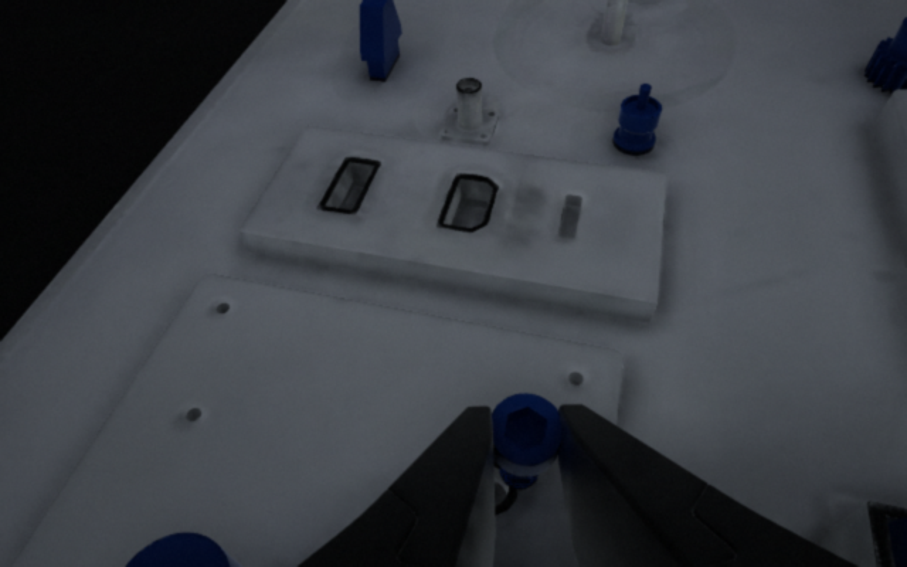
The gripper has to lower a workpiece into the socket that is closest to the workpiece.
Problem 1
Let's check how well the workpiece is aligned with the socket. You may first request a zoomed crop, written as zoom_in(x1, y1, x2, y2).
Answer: zoom_in(420, 377, 610, 567)
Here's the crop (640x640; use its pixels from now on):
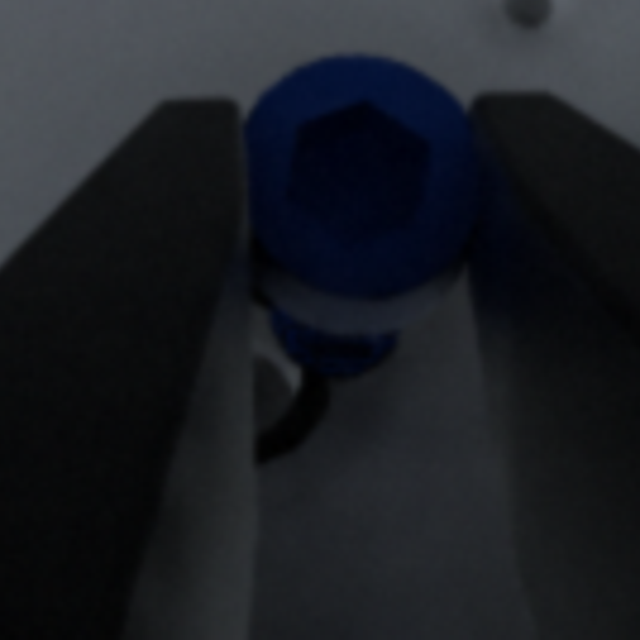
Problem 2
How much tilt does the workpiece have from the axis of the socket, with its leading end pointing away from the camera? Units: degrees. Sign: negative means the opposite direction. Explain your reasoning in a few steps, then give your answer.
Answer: If it were straight, the workpiece would be seen about 22° from end-on
It's seen about 14° from end-on
Its upper end leans 22 - 14 = 8° toward the camera, so its leading end points away from the camera
Final answer: 8
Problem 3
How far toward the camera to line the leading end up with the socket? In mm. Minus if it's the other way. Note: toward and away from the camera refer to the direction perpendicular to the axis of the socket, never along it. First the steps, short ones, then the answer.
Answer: Leading end at [335, 313], socket at [224, 365]
Gap along the axis ≈ 2.5 mm
Pushed straight in, it lands at [333, 329]
Its miss has a component of 43.6 px away from the camera
Scale that way ≈ 16.0 px/mm
Offset = 43.6 / 16.0 = 2.7 mm
Final answer: 2.7
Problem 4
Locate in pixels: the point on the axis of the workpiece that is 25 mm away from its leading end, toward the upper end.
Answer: [357, 188]
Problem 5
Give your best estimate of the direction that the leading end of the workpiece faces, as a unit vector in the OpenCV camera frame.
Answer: [0.05, 0.51, 0.86]
